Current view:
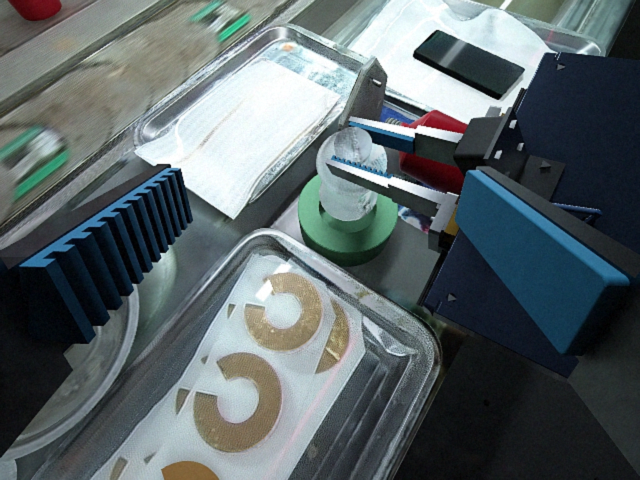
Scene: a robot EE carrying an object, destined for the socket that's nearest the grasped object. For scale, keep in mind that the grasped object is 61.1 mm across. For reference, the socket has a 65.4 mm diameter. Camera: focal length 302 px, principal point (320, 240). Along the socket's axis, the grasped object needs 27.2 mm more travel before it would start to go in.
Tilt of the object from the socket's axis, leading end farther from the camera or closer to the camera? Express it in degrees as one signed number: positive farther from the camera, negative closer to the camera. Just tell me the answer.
16

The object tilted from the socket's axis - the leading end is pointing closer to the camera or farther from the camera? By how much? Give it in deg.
16° farther

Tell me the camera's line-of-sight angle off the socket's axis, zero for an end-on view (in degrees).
31

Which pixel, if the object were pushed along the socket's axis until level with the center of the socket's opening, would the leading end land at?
(346, 205)

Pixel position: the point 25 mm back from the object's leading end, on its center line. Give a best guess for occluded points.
(349, 184)

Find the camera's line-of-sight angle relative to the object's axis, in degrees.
18

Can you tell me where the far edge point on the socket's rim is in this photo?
(350, 182)

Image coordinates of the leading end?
(348, 192)

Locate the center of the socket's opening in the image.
(347, 206)

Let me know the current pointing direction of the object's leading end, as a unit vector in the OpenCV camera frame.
[0.06, 0.15, 0.99]

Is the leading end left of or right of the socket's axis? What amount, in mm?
1.3 mm left
